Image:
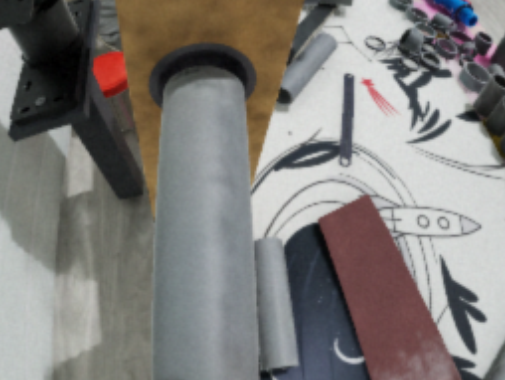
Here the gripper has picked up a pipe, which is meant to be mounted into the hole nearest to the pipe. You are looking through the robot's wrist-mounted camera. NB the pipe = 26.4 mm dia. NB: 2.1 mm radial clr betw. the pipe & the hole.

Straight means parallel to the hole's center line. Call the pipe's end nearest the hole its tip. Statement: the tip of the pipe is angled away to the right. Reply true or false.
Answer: true
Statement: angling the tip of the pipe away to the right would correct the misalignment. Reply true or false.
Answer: false
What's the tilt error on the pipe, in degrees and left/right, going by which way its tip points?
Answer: 5° right
